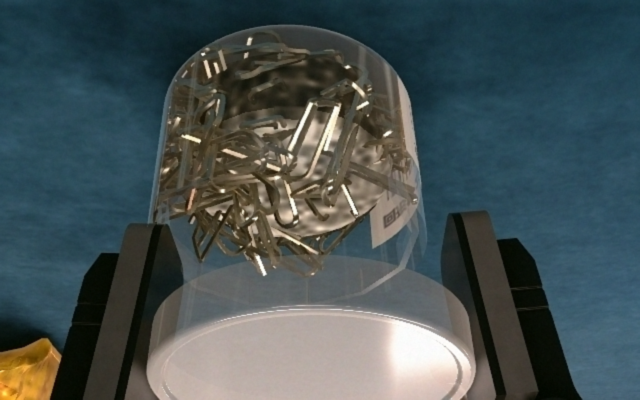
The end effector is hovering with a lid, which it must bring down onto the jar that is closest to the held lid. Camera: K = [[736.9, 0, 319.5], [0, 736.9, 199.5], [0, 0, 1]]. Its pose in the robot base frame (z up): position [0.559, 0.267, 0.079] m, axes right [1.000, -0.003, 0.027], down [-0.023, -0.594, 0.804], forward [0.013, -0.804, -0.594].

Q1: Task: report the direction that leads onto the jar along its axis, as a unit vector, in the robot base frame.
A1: [0.00, 0.00, -1.00]

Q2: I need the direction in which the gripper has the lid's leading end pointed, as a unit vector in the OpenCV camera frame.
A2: [-0.01, -0.80, 0.60]

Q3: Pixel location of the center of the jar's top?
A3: (287, 245)

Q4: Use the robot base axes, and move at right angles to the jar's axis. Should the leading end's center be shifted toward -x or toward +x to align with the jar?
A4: -x

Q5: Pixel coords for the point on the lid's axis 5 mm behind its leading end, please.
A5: (311, 364)

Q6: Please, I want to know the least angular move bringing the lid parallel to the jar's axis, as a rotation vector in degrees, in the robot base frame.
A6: [1, 1, 0]

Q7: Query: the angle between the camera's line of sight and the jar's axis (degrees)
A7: 57°

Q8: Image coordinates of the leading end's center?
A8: (311, 339)

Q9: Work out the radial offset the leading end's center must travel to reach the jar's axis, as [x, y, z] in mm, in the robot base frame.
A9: [-4.2, 2.6, 0.0]

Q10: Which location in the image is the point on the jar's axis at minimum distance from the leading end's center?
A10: (287, 333)

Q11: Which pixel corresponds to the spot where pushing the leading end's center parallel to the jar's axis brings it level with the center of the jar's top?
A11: (309, 252)

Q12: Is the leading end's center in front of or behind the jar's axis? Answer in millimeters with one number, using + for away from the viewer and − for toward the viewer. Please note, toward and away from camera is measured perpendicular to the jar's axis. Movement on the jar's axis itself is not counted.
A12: +3

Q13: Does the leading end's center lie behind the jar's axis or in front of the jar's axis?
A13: behind
